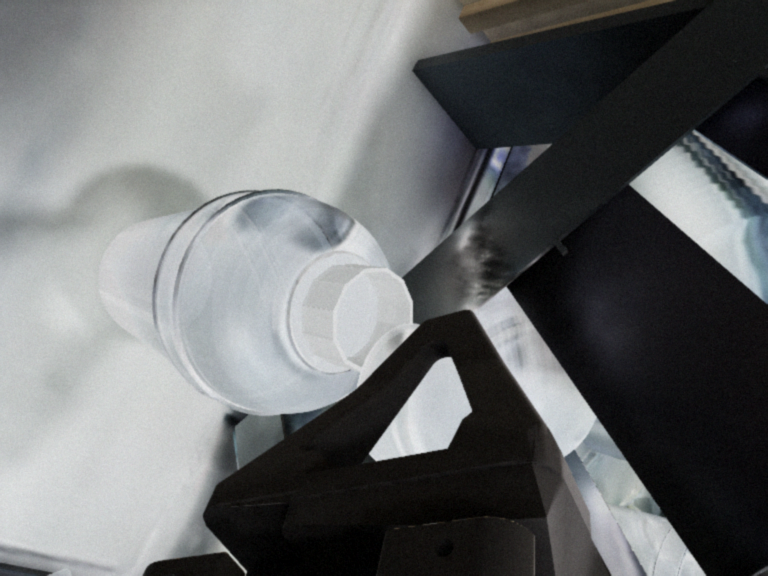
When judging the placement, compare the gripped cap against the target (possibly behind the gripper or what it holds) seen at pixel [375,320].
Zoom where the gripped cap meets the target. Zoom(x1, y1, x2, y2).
zoom(110, 110, 550, 550)
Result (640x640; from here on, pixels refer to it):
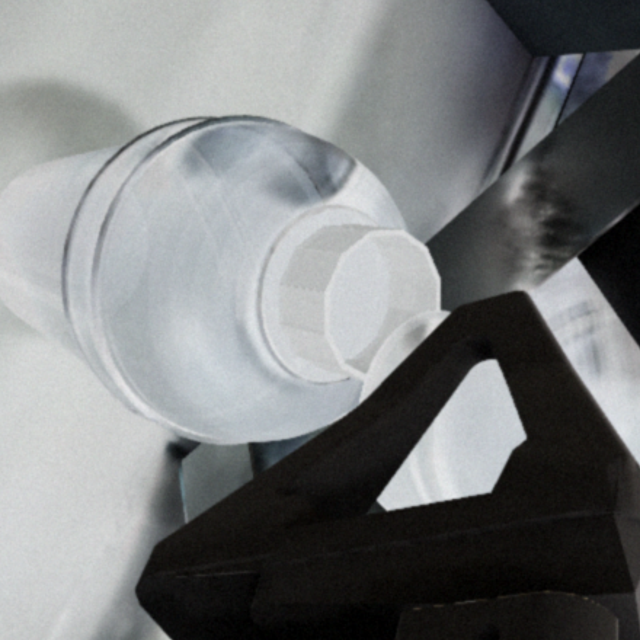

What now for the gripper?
Swing the gripped cap's tail end 4.6° down in the image and 3.0° toward the camera, pivoting on its leading end. Move the gripped cap 20.3 mm up in the image and 6.8 mm away from the camera. Then slide it straight on.

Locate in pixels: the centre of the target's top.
(385, 305)

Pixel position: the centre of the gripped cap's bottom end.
(433, 415)

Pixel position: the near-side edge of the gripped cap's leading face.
(359, 399)

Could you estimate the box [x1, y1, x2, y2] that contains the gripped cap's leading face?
[356, 310, 499, 520]

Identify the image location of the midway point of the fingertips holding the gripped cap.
(537, 388)

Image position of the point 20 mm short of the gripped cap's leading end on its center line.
(512, 430)

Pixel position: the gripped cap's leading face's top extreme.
(452, 311)

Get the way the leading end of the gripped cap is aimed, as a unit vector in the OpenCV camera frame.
[-0.71, -0.03, 0.70]

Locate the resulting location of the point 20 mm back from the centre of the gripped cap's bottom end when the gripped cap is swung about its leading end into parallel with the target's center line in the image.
(507, 438)

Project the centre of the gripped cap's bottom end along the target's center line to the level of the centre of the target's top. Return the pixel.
(341, 386)

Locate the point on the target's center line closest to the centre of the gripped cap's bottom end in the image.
(479, 324)
